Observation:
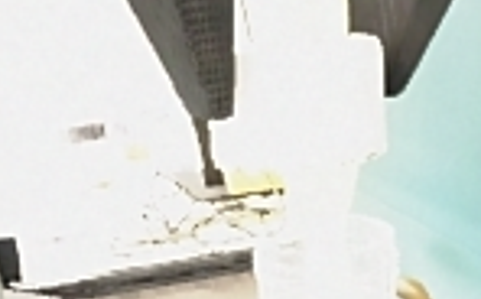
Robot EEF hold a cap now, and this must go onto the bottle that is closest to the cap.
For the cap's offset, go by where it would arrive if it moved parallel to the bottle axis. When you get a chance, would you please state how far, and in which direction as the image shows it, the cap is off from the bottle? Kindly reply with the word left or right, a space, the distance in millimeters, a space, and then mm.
left 3.7 mm
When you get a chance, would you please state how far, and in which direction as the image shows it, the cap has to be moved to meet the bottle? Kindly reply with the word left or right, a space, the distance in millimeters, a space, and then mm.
right 3.7 mm
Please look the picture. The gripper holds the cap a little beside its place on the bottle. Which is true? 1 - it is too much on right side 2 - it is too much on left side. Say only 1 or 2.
2
